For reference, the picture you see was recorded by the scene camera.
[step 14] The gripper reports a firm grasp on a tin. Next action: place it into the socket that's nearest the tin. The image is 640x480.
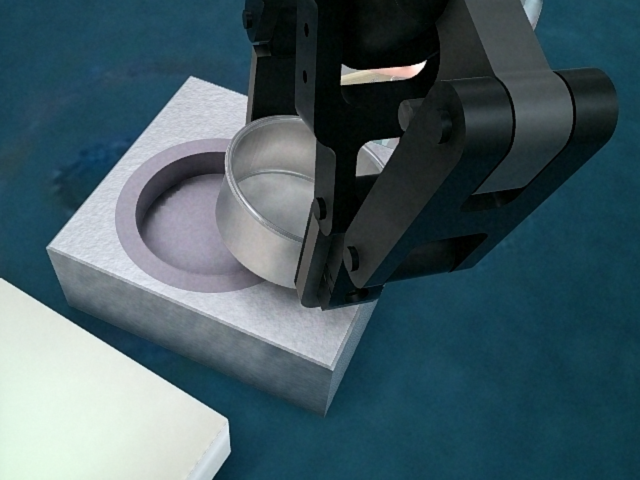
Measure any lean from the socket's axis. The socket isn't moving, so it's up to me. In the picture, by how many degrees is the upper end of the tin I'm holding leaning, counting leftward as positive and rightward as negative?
-15.5°

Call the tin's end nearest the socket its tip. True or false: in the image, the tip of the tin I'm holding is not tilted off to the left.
False

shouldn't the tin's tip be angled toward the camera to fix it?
no

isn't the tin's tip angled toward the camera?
yes

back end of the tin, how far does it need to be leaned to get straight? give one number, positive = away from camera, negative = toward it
-3.9°

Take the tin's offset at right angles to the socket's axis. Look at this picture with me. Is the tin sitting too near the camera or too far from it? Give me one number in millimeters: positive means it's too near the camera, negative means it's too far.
+14 mm

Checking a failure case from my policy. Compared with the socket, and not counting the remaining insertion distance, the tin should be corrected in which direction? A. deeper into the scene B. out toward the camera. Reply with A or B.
A

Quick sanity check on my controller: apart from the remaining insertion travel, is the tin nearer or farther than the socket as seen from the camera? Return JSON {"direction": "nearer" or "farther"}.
{"direction": "nearer"}

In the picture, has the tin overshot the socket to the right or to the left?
It has overshot to the right.

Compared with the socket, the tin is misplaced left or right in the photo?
Right
